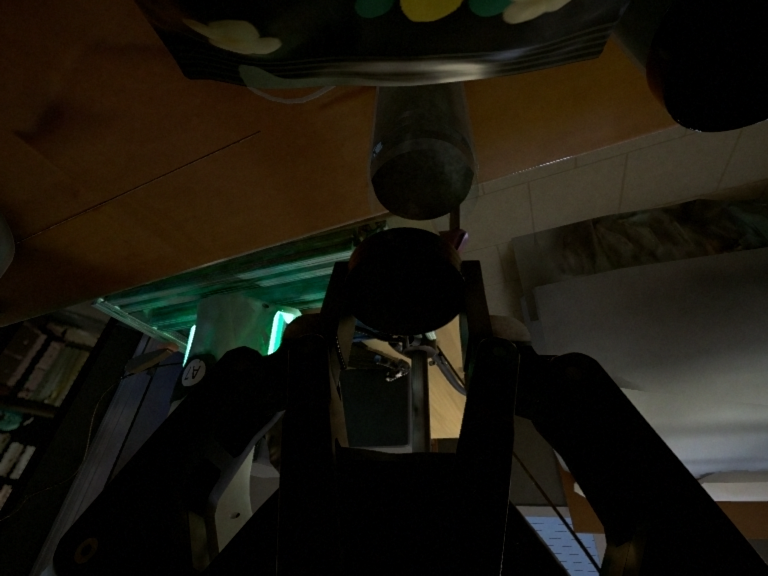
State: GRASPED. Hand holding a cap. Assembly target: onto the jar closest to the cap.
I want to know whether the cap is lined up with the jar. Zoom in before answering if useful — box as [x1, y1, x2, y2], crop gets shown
[260, 60, 530, 330]
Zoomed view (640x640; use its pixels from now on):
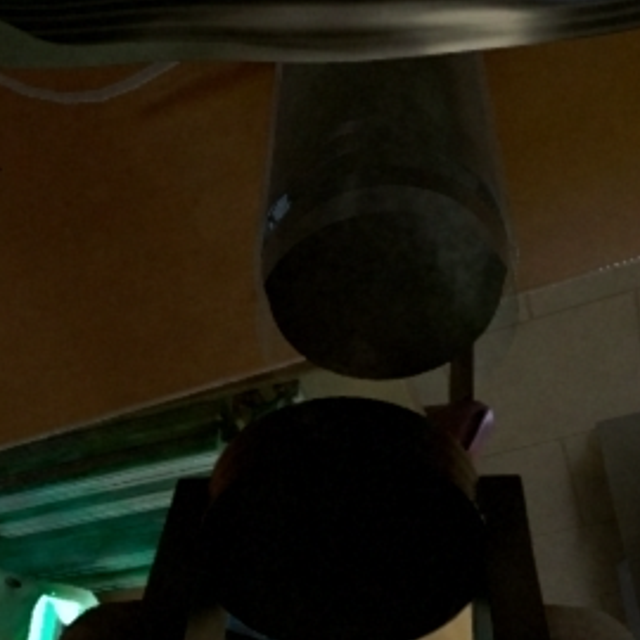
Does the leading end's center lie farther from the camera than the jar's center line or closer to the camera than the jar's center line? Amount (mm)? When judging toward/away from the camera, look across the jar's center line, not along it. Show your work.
Leading end at (343, 508), jar at (384, 294)
Gap along the axis ≈ 23.9 mm
Pushed straight on, it lands at (344, 404)
Its miss has a component of 109.0 px farther from the camera
Scale that way ≈ 4.56 px/mm
Offset = 109.0 / 4.56 = 23.9 mm
Answer: 23.9 mm farther
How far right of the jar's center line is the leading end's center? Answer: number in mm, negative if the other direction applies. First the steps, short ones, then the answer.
Leading end at (343, 508), jar at (384, 294)
Gap along the axis ≈ 23.9 mm
Pushed straight on, it lands at (344, 404)
Its miss has a component of 40.1 px left
Scale that way ≈ 5.96 px/mm
Offset = 40.1 / 5.96 = 6.7 mm
Answer: -6.7
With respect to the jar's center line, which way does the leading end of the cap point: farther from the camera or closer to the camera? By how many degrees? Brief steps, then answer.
Leading end at (343, 508)
10 mm back along its center line: (342, 552)
If it were straight, that would be at (342, 559)
The difference has a component of 6.3 px closer to the camera
At about 3.67 px/mm, that's 6.3 / 3.67 = 1.7 mm
Its tail end leans asin(1.7 / 10) = 10° that way, so its leading end points farther from the camera
Answer: 10° farther
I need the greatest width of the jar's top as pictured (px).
237
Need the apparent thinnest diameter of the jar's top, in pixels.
194
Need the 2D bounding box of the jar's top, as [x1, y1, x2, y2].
[267, 184, 503, 381]
